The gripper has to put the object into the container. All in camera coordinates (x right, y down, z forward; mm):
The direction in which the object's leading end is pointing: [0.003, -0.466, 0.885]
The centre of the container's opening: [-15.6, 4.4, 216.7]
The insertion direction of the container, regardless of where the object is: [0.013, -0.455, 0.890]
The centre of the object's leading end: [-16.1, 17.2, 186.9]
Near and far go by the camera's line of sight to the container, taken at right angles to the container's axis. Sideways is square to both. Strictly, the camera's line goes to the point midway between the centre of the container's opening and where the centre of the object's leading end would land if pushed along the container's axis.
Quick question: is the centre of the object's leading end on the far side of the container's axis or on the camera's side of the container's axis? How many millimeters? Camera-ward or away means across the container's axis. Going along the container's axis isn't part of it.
Camera's side, 2.1 mm
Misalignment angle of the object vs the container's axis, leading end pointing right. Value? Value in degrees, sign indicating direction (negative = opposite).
-0.7
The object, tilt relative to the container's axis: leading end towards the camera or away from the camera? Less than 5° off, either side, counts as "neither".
neither
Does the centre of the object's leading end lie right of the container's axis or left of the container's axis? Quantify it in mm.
Left, 0.4 mm
